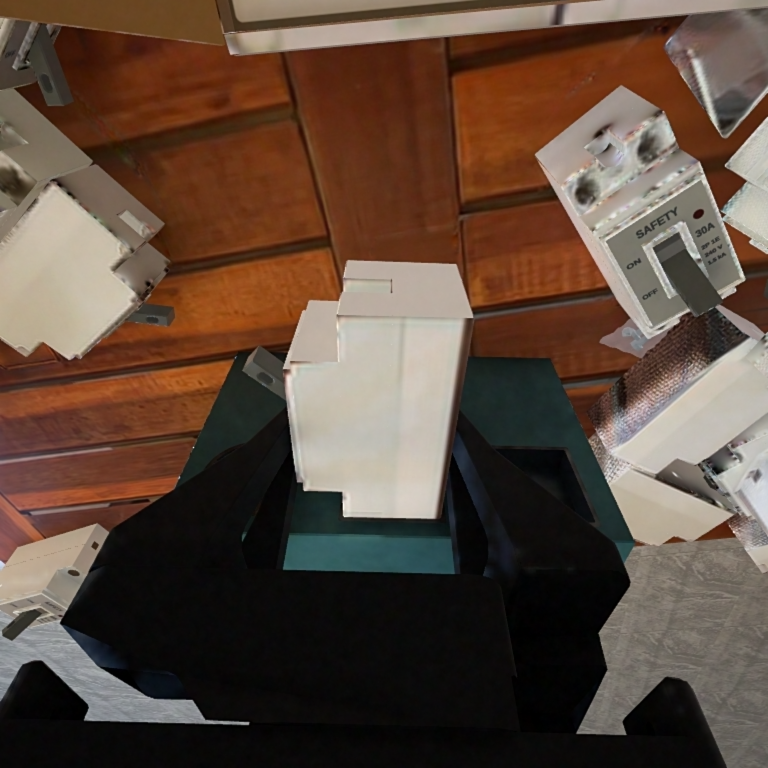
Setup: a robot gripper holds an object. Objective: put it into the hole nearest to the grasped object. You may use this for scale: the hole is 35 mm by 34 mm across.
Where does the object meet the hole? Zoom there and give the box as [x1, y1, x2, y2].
[240, 260, 660, 680]
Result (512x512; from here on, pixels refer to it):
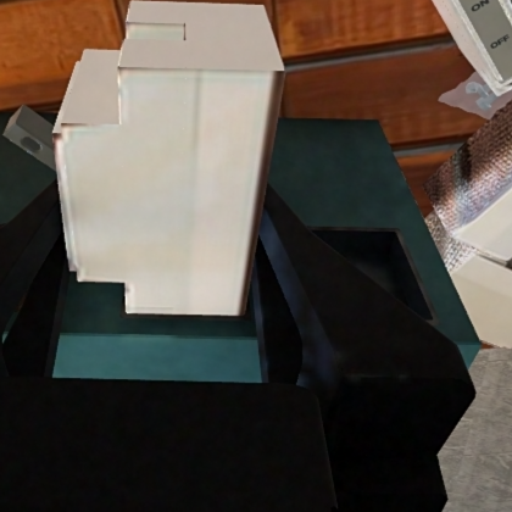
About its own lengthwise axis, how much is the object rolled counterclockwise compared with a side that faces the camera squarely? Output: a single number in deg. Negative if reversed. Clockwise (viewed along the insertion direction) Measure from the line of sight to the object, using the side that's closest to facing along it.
2
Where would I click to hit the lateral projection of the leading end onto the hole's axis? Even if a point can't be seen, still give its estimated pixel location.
[185, 263]
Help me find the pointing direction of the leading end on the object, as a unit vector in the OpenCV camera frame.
[-0.02, 0.78, 0.63]
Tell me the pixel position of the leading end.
[185, 269]
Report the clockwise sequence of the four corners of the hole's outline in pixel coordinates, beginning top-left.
[135, 225], [236, 228], [245, 315], [126, 313]
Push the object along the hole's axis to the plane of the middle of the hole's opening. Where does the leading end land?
[185, 273]
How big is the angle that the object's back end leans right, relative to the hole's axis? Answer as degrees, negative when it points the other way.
1
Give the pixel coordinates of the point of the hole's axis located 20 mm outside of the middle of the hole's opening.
[187, 220]
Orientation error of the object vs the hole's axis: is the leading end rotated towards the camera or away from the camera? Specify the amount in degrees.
Away, 1 degree
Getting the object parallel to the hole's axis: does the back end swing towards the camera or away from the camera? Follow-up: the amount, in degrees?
Away, 1 degree
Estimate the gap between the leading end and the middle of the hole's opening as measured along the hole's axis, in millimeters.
2 mm
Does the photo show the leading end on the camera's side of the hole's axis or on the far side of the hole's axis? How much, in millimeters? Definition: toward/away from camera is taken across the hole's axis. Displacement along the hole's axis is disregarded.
Camera's side, 2 mm
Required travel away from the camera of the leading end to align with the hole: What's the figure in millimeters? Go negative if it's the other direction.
2
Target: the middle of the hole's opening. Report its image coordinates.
[185, 267]
